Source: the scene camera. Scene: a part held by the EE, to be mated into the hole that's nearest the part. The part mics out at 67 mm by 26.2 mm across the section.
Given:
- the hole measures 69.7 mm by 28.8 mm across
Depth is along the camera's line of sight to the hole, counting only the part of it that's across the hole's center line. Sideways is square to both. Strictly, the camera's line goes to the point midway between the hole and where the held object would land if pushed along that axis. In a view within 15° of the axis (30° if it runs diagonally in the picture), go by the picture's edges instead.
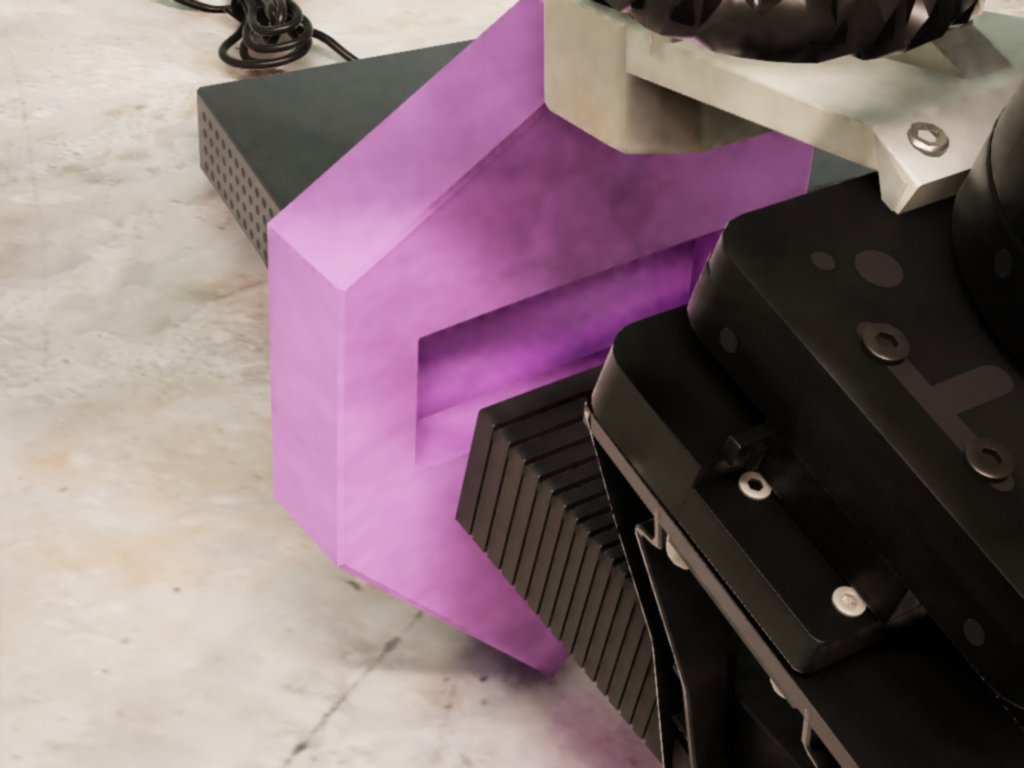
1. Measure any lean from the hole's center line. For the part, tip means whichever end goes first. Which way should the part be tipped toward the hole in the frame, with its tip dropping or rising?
dropping
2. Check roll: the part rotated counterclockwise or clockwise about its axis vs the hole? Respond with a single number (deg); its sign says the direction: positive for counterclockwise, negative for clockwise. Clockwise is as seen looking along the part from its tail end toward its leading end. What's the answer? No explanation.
-2
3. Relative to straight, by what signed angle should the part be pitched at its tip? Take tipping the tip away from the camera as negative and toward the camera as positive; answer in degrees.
-7°
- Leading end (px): (628, 403)
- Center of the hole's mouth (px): (583, 343)
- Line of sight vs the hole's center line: 51°
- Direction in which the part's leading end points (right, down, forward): [-0.57, -0.62, 0.54]
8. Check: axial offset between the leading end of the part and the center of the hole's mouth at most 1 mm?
No
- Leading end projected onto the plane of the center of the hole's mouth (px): (571, 355)
